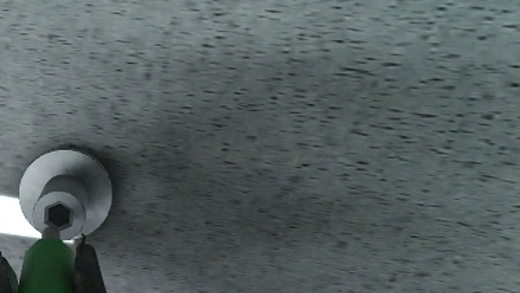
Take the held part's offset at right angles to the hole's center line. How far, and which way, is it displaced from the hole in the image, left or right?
1.5 mm left
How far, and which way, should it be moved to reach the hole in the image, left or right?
1.5 mm right
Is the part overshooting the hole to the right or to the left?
left
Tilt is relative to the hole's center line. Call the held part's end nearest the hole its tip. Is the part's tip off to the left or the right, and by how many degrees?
The left, 5°
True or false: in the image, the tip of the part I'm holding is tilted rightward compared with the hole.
False
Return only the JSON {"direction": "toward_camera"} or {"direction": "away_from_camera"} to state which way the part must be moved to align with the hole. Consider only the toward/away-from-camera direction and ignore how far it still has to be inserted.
{"direction": "toward_camera"}
